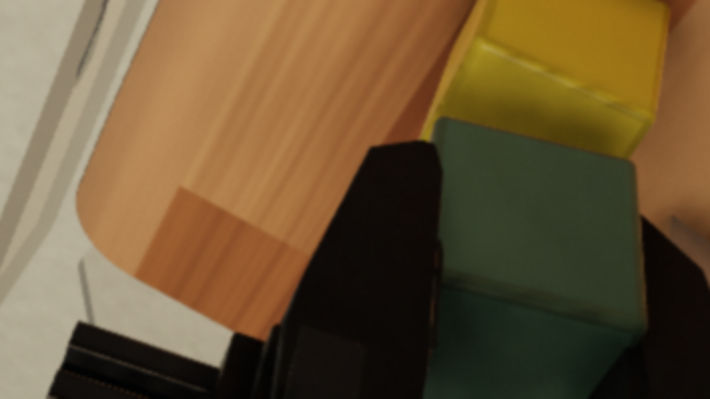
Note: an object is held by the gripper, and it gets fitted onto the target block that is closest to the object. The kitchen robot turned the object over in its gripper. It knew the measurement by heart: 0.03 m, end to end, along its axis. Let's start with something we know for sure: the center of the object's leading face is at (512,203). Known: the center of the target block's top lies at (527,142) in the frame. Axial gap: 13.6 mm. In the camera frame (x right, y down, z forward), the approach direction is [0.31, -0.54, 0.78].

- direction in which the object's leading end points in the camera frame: [0.17, -0.56, 0.81]
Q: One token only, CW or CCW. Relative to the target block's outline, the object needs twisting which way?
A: CW
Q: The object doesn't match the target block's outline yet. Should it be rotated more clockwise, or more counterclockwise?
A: It should be rotated more clockwise.
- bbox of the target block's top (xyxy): [409, 37, 658, 238]
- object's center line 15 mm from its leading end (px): (507,284)
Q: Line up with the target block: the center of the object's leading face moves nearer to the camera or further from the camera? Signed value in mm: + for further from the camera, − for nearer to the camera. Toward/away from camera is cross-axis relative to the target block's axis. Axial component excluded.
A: 0.3
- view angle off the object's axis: 45 degrees
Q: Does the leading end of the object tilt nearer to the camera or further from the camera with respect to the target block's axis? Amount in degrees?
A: 1 degree further
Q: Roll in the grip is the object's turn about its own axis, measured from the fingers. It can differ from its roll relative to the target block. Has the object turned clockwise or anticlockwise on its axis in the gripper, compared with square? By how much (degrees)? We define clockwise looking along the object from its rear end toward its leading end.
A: 8 degrees anticlockwise
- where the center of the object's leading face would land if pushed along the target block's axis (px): (528,141)
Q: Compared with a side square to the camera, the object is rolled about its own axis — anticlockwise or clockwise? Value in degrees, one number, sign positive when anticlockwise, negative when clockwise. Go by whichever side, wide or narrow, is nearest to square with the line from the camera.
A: -12
